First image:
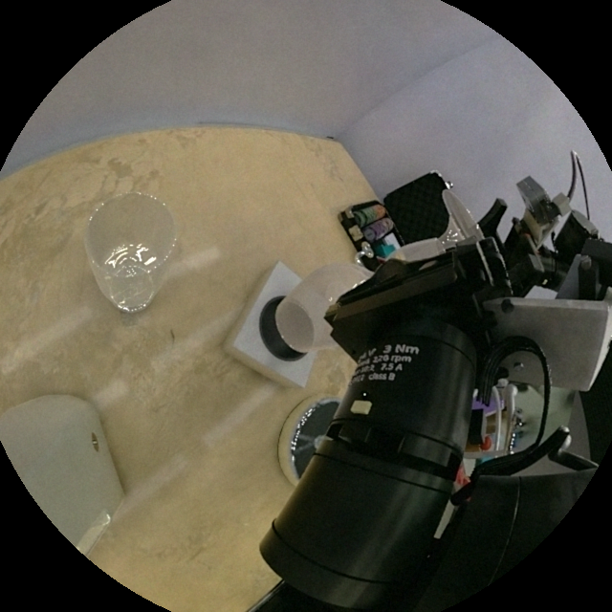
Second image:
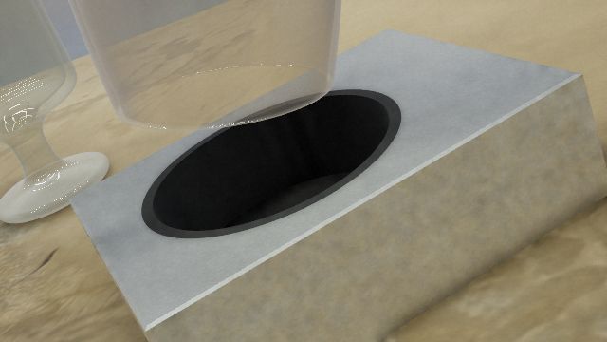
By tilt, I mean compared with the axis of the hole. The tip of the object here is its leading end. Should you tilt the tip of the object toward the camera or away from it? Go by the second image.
away
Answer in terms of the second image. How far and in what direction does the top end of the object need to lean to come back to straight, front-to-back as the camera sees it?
2.1° toward the camera
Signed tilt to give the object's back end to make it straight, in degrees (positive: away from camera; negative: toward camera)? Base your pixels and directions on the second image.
-2.1°
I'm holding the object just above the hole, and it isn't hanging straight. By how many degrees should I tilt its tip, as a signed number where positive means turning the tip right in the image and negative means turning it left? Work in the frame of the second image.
14.5°
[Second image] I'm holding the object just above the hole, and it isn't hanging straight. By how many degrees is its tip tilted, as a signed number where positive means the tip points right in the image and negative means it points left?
-14.5°
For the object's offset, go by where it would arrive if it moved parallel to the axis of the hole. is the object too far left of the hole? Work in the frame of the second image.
yes
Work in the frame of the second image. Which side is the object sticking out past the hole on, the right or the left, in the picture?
left
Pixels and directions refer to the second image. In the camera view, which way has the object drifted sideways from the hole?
To the left
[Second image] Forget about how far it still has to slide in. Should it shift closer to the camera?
Yes
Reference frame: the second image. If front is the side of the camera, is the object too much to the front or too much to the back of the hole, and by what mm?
Too much to the back, 2 mm.
